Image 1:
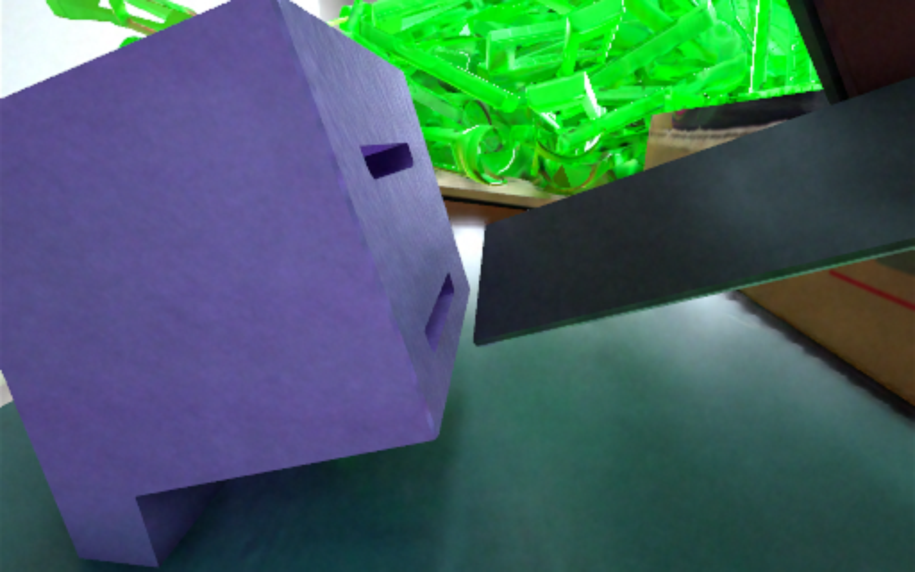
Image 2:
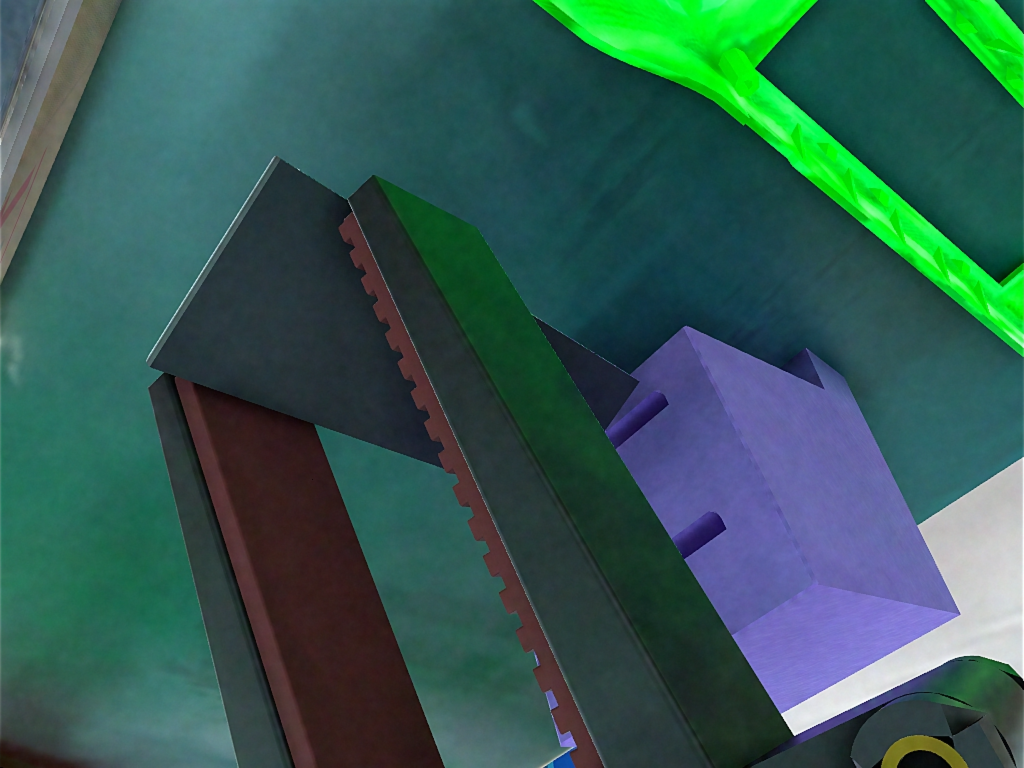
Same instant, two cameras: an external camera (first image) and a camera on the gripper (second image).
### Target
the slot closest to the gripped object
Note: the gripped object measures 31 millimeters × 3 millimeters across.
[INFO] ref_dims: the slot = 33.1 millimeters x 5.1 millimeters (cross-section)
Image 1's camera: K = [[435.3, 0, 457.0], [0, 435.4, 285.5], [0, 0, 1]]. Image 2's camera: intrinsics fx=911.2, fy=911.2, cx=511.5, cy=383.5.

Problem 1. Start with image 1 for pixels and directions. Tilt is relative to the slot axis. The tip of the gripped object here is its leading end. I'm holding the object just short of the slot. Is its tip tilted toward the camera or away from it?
Away from the camera.
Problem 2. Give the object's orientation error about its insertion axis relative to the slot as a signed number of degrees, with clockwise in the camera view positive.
-23.5°
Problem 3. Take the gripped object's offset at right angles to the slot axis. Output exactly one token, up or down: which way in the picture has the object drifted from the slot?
up
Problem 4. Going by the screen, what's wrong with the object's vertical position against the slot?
It's high
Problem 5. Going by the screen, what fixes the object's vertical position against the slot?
Bring it lower
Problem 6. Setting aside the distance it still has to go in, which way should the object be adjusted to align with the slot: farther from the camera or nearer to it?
Farther
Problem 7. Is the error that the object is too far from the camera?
No
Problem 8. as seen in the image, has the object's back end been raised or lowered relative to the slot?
it's been raised.
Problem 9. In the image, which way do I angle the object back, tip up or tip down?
Tip up
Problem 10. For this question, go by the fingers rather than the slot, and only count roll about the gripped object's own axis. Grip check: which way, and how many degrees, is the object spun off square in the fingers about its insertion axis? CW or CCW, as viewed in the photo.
CCW 23.5°
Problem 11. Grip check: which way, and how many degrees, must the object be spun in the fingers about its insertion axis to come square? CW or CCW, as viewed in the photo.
CW 23.5°
